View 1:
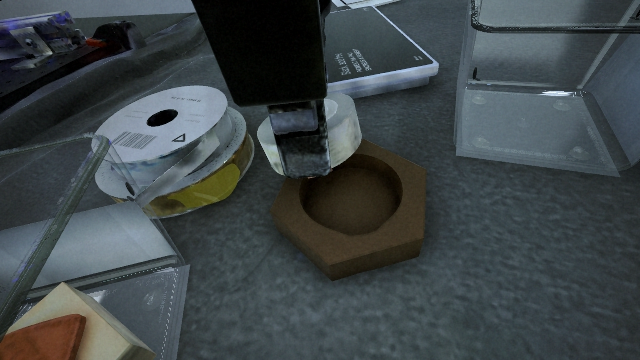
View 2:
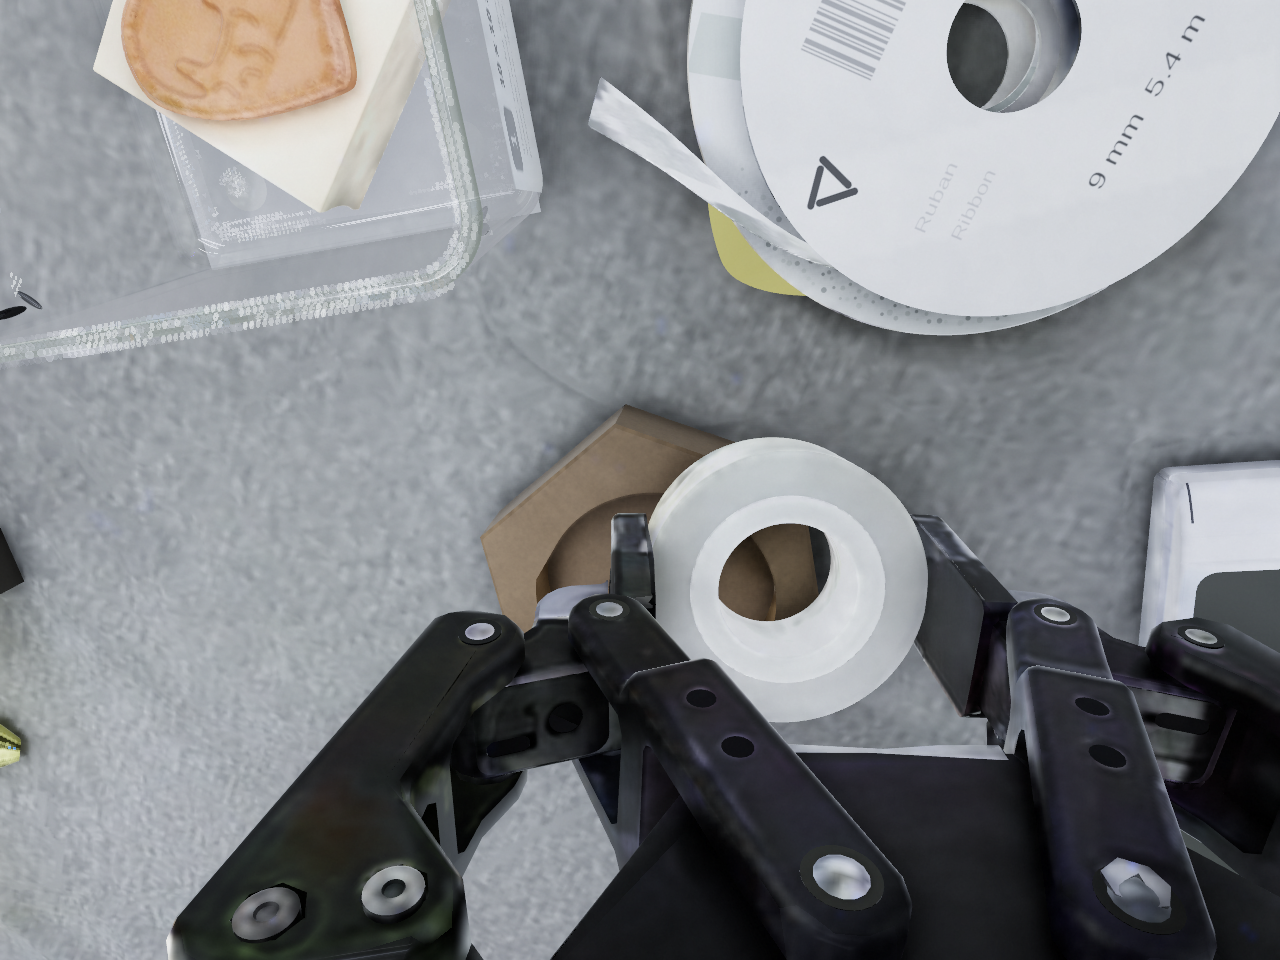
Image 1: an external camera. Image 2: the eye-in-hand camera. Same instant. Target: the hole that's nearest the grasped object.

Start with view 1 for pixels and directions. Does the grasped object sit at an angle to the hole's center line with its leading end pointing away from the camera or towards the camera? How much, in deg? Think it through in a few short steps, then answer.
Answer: If it were straight, the grasped object would be seen about 51° from end-on
It's seen about 61° from end-on
Its rear end leans 61 - 51 = 10° away from the camera, so its leading end points towards the camera
=> 10° towards
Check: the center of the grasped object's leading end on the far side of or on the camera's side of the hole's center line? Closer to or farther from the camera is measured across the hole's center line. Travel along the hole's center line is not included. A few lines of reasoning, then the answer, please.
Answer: View 1: leading end at [315, 147], hole at [349, 189]
View 2: leading end at [763, 562], hole at [653, 600]
Let g be the gap along the axis, d the offset away from view 1's camera, and s the offset to the right in view 1
s ≈ -15.9 mm
In view 1 it looks 24.2 mm out along the axis: 0.66 g + 0.75 d + 0.06 s = 24.2
In view 2 it looks 20.7 mm across the axis (right is positive): 0.98 d + 0.2 s = 20.7
Solving: g = 10.4 mm, d = 24.4 mm
=> Far side
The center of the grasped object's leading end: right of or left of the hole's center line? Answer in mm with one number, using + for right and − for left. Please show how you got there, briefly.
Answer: Leading end at [315, 147], hole at [349, 189]
Gap along the axis ≈ 10.5 mm
Pushed straight in, it lands at [317, 161]
Its miss has a component of 28.7 px left
Scale that way ≈ 1.8 px/mm
Offset = 28.7 / 1.8 = 15.9 mm
=> -15.9
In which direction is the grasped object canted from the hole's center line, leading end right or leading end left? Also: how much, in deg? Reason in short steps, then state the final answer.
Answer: Leading end at [315, 147]
10 mm back along its center line: [309, 132]
If it were straight, that would be at [312, 133]
The difference has a component of 3.2 px left
At about 1.86 px/mm, that's 3.2 / 1.86 = 1.7 mm
Its rear end leans asin(1.7 / 10) = 10° that way, so its leading end points right
=> 10° right
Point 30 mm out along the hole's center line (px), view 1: [347, 144]
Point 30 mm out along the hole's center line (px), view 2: [637, 672]
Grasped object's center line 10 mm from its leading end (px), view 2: [772, 576]
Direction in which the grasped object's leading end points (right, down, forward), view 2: [-0.03, -0.18, 0.98]
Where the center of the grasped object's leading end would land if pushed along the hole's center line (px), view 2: [762, 541]
